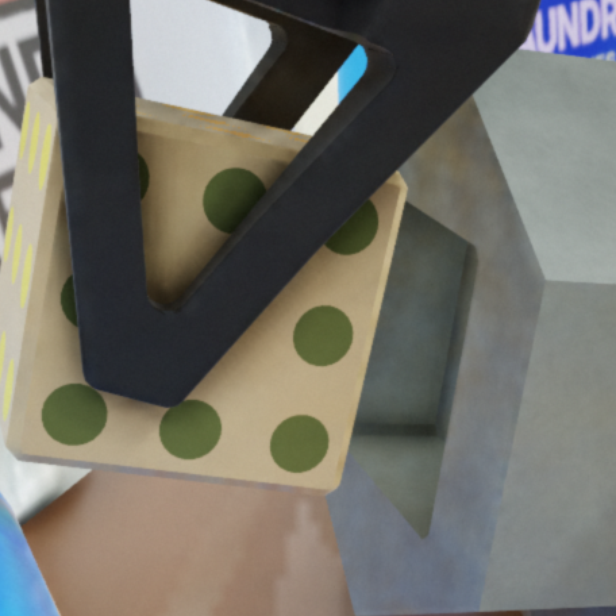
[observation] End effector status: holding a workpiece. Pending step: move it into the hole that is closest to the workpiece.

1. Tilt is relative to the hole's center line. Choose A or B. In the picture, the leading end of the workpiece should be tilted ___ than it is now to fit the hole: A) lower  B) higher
B
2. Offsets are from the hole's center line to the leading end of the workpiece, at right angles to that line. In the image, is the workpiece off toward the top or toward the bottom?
Top
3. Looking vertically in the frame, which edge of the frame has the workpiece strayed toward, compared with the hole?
The top edge
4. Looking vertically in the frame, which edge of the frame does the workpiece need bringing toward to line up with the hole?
The bottom edge
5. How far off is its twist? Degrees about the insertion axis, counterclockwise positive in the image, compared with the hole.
+4
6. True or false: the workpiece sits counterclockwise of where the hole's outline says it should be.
True.
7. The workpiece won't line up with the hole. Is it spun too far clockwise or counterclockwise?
It's spun 4° too far counterclockwise.
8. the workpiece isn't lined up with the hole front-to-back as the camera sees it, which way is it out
forward, toward the camera
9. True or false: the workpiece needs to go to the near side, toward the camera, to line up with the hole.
False
